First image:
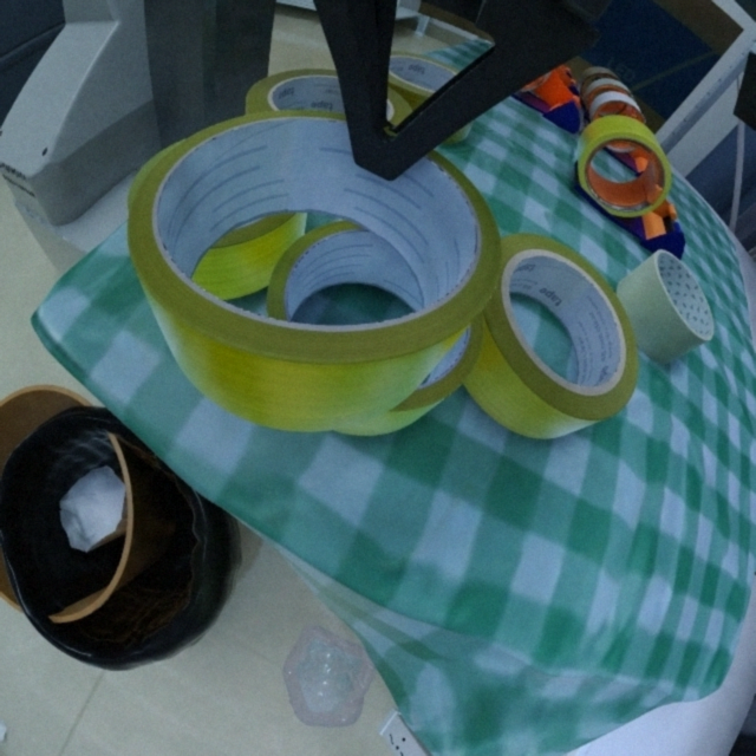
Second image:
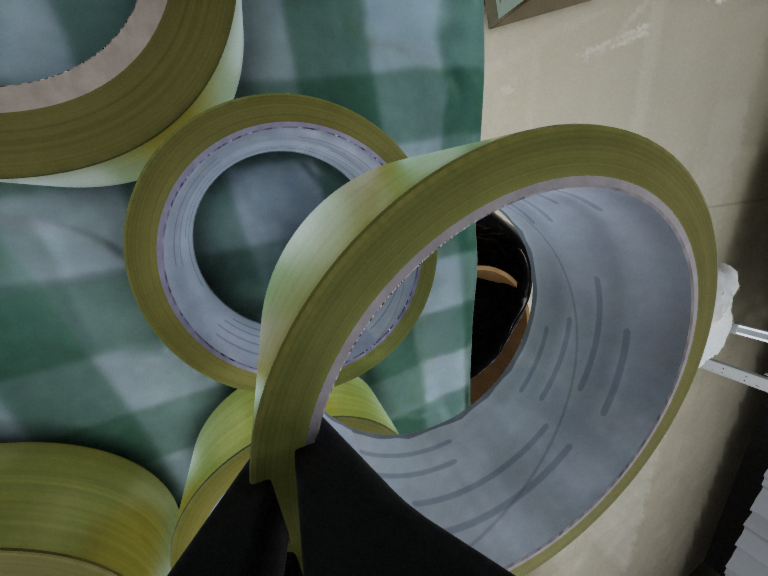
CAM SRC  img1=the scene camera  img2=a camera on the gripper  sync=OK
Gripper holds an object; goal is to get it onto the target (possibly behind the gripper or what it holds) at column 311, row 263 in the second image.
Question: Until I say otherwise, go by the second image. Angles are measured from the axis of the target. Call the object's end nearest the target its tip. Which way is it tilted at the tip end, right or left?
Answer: right

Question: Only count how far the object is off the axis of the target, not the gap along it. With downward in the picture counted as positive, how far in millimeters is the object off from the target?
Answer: +16.7 mm

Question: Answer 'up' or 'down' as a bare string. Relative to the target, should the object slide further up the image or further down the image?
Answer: up

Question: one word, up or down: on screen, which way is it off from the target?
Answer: down

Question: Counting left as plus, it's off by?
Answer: -29.0 mm

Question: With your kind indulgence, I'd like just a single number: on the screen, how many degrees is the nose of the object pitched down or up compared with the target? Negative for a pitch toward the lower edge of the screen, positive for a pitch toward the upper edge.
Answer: +2°

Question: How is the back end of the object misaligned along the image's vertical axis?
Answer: Tilted down
